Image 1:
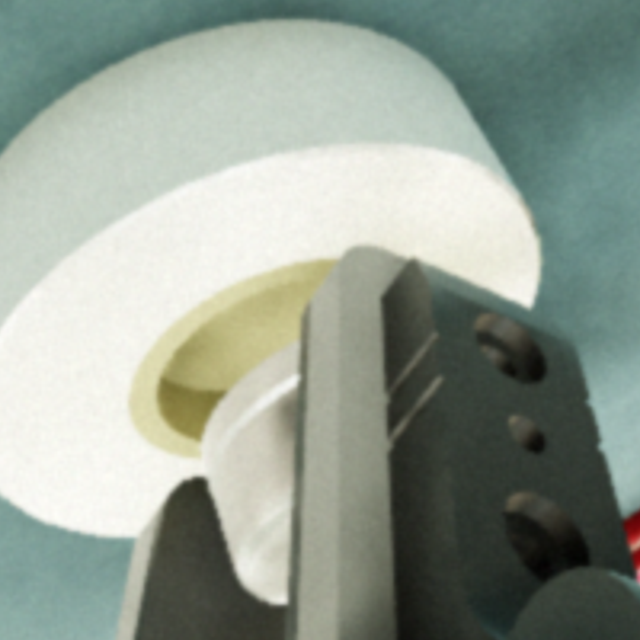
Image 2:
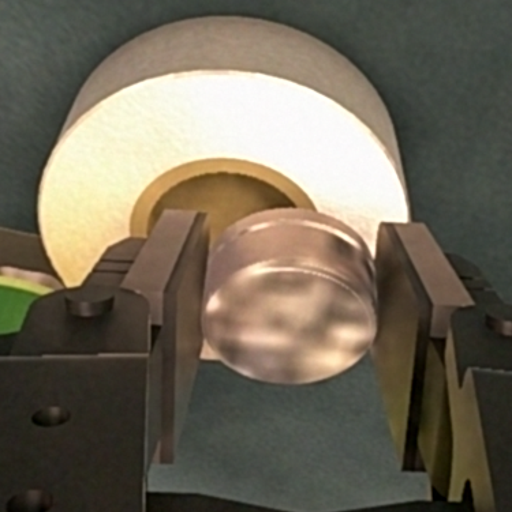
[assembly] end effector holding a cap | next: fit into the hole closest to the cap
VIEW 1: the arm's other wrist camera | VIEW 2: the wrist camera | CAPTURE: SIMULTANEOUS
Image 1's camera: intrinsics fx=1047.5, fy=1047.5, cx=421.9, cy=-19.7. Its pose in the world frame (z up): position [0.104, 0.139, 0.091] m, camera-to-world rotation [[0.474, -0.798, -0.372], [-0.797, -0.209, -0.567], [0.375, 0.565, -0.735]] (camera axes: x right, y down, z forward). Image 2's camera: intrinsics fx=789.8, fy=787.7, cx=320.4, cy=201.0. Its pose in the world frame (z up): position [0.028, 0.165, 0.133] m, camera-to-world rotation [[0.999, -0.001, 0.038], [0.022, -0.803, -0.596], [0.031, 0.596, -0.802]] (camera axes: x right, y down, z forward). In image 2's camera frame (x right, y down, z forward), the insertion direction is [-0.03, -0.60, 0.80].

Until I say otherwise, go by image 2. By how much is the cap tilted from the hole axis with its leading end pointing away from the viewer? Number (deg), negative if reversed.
0
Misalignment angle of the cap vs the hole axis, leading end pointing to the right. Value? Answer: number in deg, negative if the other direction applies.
0
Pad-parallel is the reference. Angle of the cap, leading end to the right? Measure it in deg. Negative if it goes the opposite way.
0
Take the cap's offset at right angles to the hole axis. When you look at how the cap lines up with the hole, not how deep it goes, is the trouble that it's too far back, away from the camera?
No
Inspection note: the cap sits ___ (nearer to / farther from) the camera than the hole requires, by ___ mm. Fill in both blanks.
Nearer to, 4.2 mm
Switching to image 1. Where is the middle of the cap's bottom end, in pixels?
(341, 405)
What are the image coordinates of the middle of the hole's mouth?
(283, 364)
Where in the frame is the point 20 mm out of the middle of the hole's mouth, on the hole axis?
(338, 530)
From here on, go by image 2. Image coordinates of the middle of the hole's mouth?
(226, 237)
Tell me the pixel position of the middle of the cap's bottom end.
(290, 274)
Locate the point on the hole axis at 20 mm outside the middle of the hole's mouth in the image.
(218, 316)
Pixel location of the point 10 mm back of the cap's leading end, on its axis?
(289, 318)
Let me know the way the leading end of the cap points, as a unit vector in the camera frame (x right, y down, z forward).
[-0.02, -0.60, 0.80]
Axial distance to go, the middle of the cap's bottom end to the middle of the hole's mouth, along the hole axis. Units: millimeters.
14.0 mm
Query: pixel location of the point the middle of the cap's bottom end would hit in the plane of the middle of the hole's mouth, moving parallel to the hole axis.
(290, 222)
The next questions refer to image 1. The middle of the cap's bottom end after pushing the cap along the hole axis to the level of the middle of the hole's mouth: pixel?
(300, 294)
